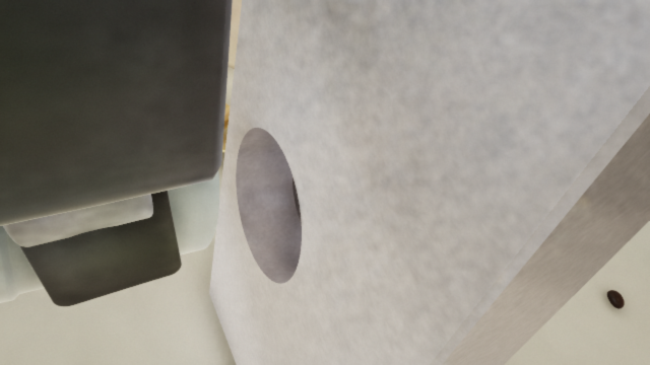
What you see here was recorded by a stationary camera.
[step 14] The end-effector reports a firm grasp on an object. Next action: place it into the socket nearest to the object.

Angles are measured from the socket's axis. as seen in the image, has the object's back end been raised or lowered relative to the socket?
it's been raised.
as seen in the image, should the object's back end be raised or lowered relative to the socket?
it should be lowered.
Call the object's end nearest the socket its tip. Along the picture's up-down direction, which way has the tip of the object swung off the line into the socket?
Downward
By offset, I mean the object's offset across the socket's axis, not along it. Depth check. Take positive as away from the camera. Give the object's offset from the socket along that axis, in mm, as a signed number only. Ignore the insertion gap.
+5.9
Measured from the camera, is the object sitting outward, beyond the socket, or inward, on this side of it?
Outward
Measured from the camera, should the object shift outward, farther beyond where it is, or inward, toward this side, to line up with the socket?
Inward
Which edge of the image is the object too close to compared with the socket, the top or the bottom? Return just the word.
top
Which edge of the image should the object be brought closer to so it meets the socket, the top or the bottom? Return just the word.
bottom
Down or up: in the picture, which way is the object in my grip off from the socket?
up
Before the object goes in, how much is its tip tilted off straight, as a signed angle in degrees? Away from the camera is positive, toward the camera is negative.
+3°
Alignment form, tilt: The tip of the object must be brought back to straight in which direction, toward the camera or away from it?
The tip must be brought back 3° toward the camera.
